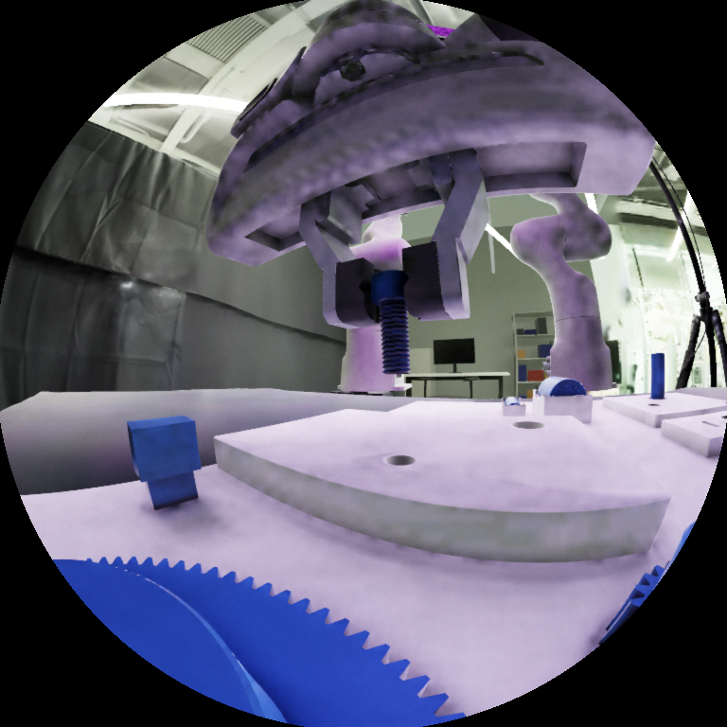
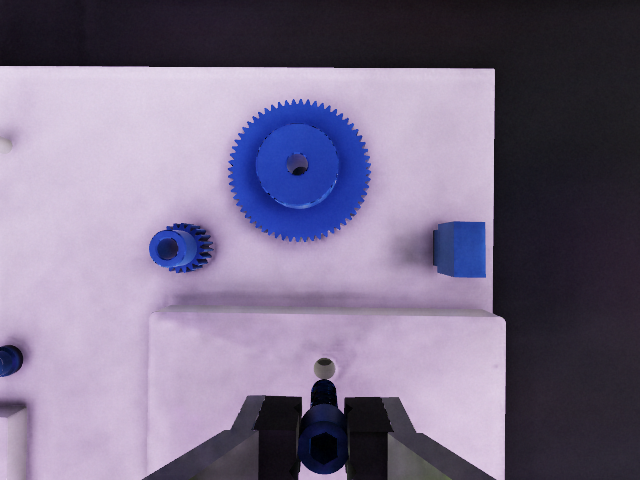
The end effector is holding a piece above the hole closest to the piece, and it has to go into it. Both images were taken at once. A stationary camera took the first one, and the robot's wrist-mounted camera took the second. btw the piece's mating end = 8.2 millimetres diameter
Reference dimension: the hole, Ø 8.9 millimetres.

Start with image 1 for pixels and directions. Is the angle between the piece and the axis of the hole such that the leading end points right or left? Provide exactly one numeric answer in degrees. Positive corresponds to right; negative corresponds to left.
0

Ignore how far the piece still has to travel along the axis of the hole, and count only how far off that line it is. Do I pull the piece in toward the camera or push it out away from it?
Push it out away from the camera, 4.2 mm.

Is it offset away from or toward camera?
Toward

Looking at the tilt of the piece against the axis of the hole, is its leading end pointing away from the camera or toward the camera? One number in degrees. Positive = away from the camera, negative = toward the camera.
+1
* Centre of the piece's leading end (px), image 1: [396, 373]
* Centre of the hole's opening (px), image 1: [400, 459]
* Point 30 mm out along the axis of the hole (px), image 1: [400, 362]
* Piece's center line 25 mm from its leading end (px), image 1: [394, 287]
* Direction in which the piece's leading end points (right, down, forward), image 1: [0.01, 1.00, -0.01]
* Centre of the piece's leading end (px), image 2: [323, 390]
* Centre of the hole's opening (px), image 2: [324, 368]
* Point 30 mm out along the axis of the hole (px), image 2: [325, 409]
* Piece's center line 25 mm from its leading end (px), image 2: [323, 441]
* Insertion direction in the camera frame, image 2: [0.01, 0.00, 1.00]
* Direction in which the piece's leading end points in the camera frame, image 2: [0.02, 0.02, 1.00]
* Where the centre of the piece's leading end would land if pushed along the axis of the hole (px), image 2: [323, 358]
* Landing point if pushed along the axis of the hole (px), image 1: [396, 464]
